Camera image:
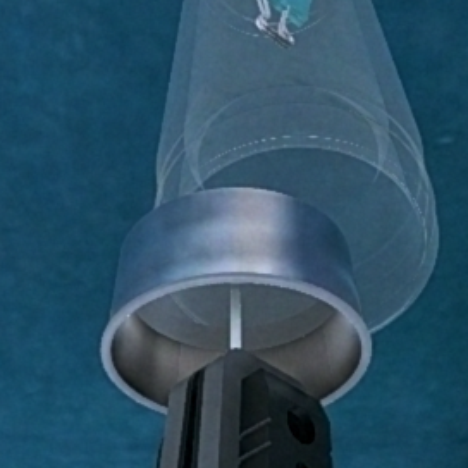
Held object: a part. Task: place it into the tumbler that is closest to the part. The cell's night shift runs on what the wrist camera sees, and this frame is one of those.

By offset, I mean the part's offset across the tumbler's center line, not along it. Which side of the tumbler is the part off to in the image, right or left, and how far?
Left, 12.9 mm

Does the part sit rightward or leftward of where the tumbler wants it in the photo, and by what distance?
Leftward, 12.9 mm

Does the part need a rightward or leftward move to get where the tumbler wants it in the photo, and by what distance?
Rightward, 12.9 mm

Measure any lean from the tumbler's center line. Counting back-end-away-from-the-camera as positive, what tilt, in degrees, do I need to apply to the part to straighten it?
-11 degrees

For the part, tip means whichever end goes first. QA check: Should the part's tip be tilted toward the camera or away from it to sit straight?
The tip should be tilted 11° away from the camera.

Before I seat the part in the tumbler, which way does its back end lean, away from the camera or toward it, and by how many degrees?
Away from the camera, by 11 degrees.

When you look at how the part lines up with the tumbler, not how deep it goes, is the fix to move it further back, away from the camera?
Yes

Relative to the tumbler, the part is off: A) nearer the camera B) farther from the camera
A
